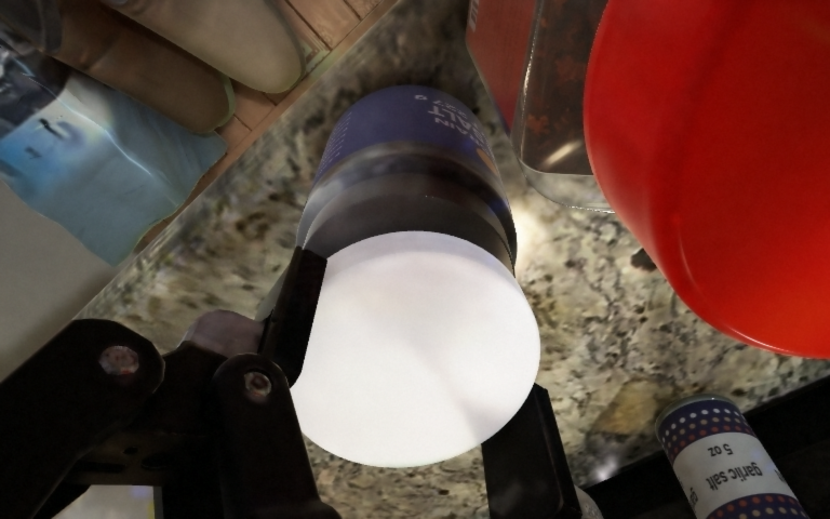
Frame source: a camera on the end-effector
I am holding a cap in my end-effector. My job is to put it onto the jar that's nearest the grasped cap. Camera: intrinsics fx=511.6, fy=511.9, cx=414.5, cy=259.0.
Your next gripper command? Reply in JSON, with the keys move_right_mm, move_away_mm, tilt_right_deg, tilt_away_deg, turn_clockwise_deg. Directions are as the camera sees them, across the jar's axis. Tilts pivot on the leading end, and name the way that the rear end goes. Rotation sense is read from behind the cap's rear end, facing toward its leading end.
{"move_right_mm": -0.4, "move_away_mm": -10.9, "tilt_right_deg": -5, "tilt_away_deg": 8, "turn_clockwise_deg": 0}
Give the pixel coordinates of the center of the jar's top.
[405, 292]
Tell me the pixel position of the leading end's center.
[407, 345]
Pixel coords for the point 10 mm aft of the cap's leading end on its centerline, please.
[410, 369]
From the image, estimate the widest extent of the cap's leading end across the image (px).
251
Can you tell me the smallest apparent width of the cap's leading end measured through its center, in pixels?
206
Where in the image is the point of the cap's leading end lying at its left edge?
[279, 352]
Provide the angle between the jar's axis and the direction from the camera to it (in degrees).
38
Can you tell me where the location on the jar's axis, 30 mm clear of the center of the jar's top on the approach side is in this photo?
[405, 378]
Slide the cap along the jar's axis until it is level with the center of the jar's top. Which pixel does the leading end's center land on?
[407, 323]
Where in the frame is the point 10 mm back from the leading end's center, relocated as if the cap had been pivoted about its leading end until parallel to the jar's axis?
[407, 373]
